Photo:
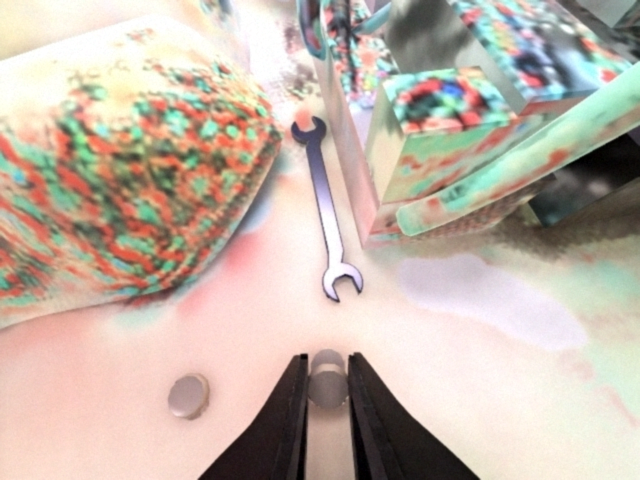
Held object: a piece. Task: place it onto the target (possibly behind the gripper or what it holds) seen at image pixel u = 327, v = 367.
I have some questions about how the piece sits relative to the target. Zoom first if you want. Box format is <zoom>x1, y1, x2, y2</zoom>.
<zoom>240, 340, 380, 480</zoom>
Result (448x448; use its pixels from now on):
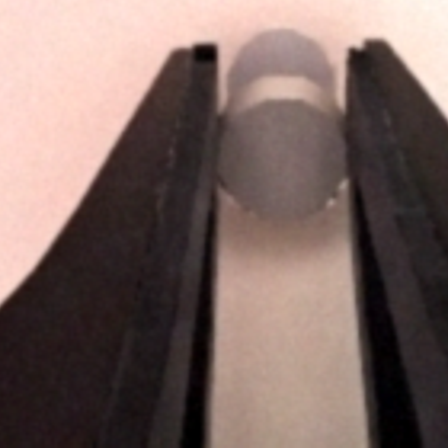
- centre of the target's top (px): (281, 88)
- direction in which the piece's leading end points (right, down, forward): [0.00, -0.07, 1.00]
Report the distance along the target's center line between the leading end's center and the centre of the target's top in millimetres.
Unclear when looking along the axis: roughly 4 to 17 mm. A side view would help.
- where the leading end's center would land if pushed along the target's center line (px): (279, 124)
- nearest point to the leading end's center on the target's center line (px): (283, 93)
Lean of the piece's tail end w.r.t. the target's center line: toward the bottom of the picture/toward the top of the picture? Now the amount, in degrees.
29 degrees down
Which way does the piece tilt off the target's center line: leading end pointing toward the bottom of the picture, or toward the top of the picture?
up
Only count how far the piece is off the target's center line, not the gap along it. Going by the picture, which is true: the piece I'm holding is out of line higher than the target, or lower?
lower
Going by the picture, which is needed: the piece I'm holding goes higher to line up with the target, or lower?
higher
